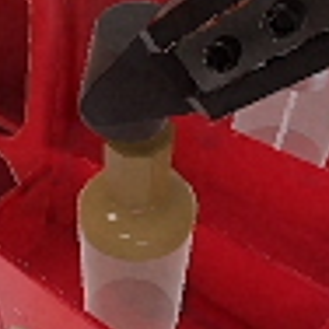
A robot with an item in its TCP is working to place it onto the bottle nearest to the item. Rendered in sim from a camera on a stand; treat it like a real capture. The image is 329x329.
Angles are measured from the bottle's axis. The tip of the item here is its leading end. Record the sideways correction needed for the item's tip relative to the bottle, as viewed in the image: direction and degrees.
Right, 13°
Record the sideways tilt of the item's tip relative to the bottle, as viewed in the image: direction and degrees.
Left, 13°
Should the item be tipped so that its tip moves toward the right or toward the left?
Its tip should move toward the right.
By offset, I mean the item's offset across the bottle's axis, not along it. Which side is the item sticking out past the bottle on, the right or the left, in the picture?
left
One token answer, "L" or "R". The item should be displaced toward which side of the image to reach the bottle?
R
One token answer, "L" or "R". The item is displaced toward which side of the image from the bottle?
L
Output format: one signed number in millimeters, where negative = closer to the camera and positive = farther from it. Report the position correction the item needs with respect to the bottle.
-3.0
